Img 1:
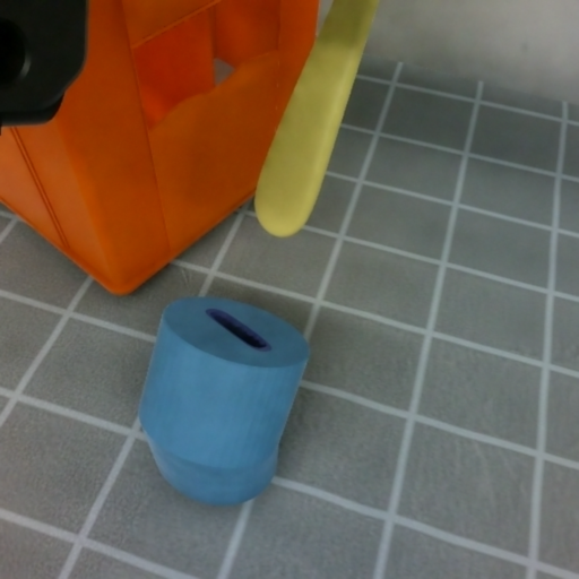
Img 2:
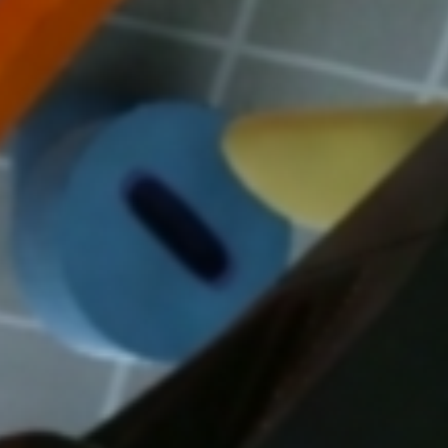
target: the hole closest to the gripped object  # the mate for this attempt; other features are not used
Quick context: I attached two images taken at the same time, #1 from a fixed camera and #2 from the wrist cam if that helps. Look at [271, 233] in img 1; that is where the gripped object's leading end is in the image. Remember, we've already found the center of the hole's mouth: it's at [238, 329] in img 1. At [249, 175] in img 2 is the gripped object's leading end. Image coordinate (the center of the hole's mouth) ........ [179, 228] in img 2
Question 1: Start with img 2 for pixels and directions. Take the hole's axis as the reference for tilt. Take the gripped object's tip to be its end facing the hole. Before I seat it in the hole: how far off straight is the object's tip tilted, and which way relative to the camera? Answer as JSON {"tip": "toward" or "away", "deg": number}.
{"tip": "toward", "deg": 2.6}
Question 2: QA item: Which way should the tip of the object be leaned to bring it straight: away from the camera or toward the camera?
The tip should be leaned 2.6° away from the camera.
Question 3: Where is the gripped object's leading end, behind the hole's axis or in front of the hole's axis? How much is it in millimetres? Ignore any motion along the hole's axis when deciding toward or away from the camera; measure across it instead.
2.2 mm behind
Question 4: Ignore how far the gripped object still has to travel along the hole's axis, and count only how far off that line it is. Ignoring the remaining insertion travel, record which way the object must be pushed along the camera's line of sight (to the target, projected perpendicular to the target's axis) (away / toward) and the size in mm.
Toward, 2.2 mm
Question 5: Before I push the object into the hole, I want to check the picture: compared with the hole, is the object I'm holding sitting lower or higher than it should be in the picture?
higher
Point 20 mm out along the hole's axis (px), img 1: [256, 269]
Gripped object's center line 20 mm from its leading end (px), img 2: [307, 167]
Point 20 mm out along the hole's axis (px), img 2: [220, 222]
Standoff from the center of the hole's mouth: 30.2 mm
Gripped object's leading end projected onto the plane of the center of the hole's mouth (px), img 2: [184, 188]
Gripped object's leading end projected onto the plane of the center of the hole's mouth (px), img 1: [244, 321]
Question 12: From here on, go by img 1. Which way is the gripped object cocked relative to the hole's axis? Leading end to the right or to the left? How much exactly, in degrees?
2.8 degrees left
